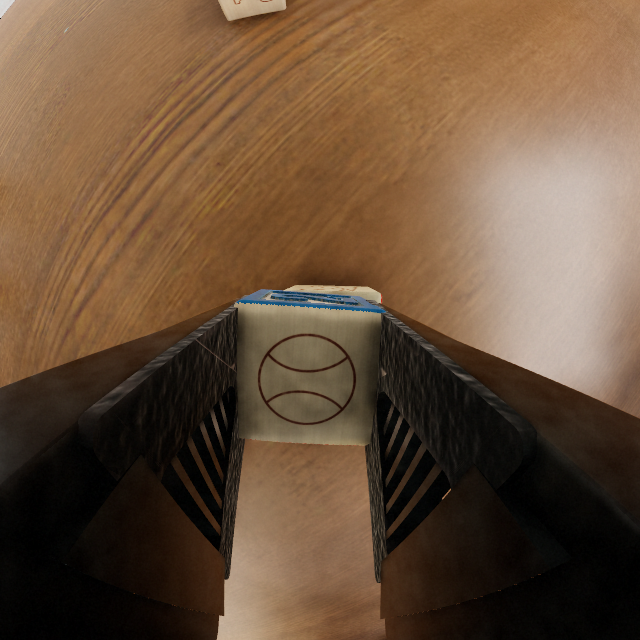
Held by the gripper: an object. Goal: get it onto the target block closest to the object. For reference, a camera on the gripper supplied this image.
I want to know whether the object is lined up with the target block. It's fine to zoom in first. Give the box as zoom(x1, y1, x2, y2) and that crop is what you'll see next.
zoom(190, 240, 430, 480)
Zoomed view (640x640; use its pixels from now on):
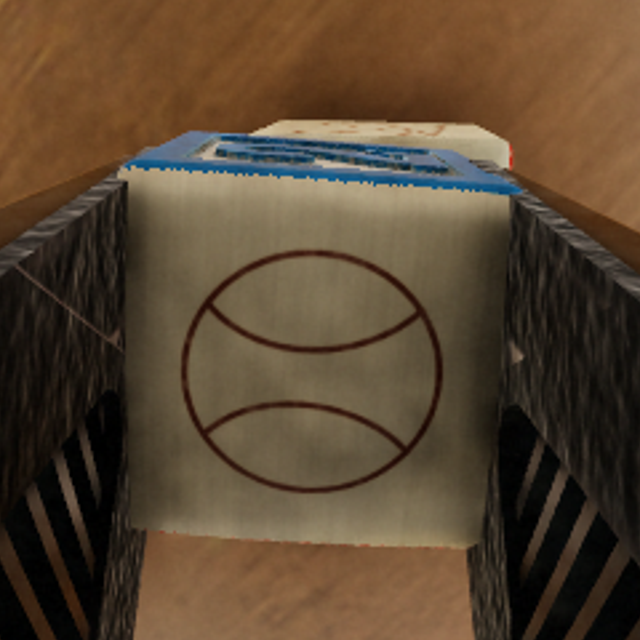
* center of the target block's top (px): [374, 271]
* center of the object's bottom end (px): [312, 277]
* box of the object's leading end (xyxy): [171, 129, 463, 412]
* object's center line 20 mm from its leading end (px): [311, 335]
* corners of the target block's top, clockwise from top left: [239, 133], [514, 140], [499, 400], [241, 392]
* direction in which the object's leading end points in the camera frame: [-0.04, -0.17, 0.98]
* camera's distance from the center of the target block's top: 9.3 cm
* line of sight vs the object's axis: 14°
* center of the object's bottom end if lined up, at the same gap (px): [373, 277]
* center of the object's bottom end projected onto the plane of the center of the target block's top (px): [314, 272]
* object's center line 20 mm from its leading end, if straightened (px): [292, 333]
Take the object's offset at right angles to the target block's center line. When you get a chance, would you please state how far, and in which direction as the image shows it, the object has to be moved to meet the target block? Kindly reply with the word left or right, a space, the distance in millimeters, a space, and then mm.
right 6.7 mm
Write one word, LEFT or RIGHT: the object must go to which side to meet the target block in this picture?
RIGHT
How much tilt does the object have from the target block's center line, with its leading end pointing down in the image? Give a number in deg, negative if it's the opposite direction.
0
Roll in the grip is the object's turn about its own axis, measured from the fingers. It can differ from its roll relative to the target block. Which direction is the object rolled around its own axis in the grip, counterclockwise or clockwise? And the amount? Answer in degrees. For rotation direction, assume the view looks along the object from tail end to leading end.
clockwise, 2°
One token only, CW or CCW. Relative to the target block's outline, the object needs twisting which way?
CCW
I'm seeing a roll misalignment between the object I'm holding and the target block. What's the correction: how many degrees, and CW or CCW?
3° CCW
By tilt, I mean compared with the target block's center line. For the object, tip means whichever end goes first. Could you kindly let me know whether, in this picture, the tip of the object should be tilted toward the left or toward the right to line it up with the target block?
The tip should be tilted toward the right.
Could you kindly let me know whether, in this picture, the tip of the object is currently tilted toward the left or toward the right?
The tip is tilted toward the left.
